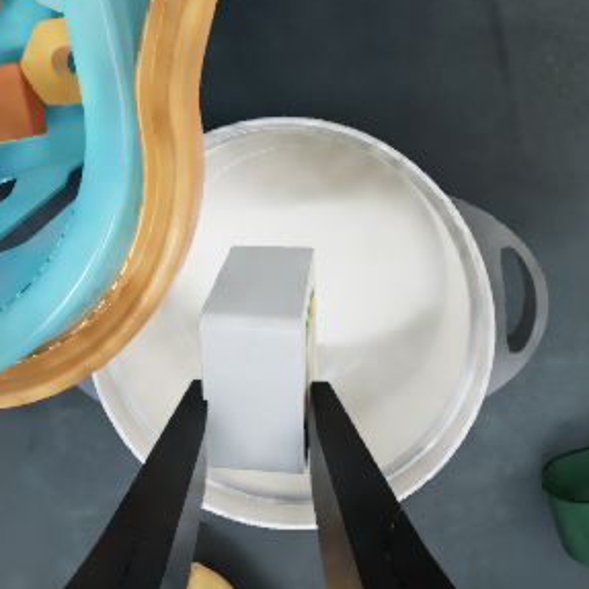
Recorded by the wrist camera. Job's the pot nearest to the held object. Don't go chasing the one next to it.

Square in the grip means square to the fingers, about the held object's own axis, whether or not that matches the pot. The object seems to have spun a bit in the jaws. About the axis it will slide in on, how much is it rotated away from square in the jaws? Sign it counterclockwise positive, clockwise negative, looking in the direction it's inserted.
4°

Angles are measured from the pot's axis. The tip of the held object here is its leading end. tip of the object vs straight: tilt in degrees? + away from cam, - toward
-11°

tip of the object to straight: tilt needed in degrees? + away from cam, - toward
+11°

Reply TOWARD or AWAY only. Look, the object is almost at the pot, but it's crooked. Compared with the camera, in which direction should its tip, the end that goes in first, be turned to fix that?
AWAY

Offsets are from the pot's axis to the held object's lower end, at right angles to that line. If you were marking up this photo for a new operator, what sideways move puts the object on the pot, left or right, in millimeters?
Right, 3.0 mm

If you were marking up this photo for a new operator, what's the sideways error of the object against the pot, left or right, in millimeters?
Left, 3.0 mm

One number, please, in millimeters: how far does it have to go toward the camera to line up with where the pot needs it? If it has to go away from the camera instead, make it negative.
-7.4 mm

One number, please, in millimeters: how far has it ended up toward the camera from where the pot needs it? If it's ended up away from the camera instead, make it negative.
+7.4 mm

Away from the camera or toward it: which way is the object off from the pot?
toward
